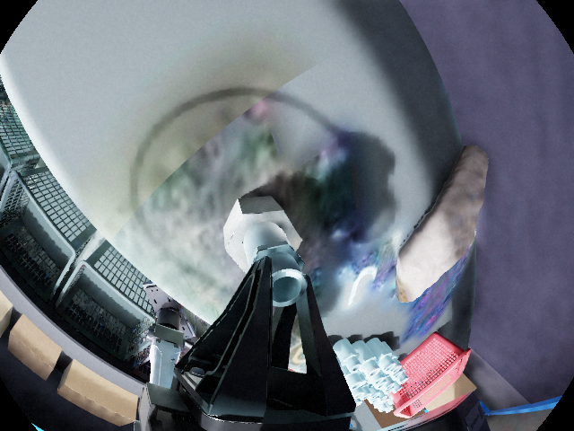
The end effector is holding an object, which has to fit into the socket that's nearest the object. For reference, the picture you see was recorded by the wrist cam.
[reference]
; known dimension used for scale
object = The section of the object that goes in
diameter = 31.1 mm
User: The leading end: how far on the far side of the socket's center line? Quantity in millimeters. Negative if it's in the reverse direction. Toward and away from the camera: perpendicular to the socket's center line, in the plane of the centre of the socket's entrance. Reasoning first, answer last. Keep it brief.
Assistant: Leading end at (263, 240), socket at (265, 245)
Gap along the axis ≈ 1.1 mm
Pushed straight in, it lands at (263, 240)
Its miss has a component of 5.5 px toward the camera
Scale that way ≈ 1.16 px/mm
Offset = 5.5 / 1.16 = 4.7 mm
=> -4.7

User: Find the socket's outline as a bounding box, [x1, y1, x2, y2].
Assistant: [241, 223, 287, 265]

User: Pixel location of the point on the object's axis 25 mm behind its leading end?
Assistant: (270, 256)

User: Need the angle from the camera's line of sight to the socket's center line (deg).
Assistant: 29 degrees

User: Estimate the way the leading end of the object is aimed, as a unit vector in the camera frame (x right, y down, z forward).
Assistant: [-0.27, -0.33, 0.90]

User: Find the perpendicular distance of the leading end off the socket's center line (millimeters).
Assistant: 4.8 mm
